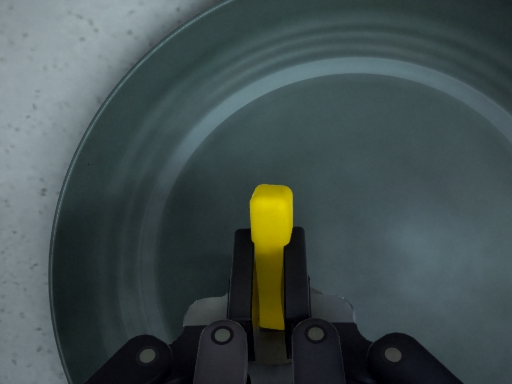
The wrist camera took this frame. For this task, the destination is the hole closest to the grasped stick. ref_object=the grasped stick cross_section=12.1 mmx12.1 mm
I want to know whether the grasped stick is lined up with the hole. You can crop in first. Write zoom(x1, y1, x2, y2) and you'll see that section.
zoom(150, 174, 360, 384)
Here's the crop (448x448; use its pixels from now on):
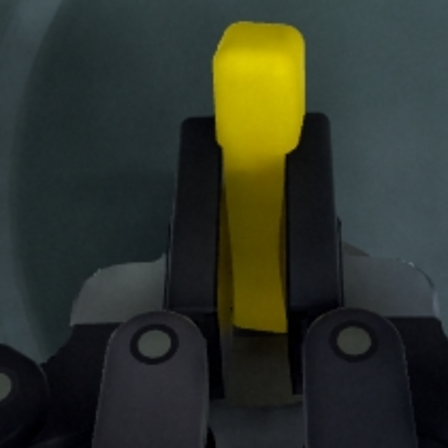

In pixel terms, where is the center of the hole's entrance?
[265, 308]

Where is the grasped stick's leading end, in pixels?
[266, 311]

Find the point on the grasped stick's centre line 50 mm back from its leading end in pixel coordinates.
[258, 53]

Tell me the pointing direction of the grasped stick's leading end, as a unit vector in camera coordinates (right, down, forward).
[0.04, 0.86, 0.50]

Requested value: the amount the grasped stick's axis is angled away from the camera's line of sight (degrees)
45°

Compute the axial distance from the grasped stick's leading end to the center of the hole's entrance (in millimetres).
2.4 mm

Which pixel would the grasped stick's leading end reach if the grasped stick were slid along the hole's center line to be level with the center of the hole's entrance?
[267, 322]

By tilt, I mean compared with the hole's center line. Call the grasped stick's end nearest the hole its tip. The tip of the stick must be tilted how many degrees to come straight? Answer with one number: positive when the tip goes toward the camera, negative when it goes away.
+5°

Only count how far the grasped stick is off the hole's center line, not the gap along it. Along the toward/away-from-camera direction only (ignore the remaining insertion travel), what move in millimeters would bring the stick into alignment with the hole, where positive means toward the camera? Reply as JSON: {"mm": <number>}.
{"mm": -3.7}

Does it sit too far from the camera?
No.

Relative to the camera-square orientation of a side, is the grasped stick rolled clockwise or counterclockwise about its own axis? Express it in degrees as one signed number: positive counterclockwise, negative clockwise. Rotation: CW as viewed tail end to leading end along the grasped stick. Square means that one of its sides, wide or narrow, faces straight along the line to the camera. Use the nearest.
-11

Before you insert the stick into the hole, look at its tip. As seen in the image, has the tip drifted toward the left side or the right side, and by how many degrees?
The left side, 3 degrees

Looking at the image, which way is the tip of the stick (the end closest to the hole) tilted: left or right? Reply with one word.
left

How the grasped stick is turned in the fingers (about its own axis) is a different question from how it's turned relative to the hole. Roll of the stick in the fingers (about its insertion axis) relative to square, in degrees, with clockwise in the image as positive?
10°

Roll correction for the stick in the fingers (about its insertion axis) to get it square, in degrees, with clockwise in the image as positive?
-10°
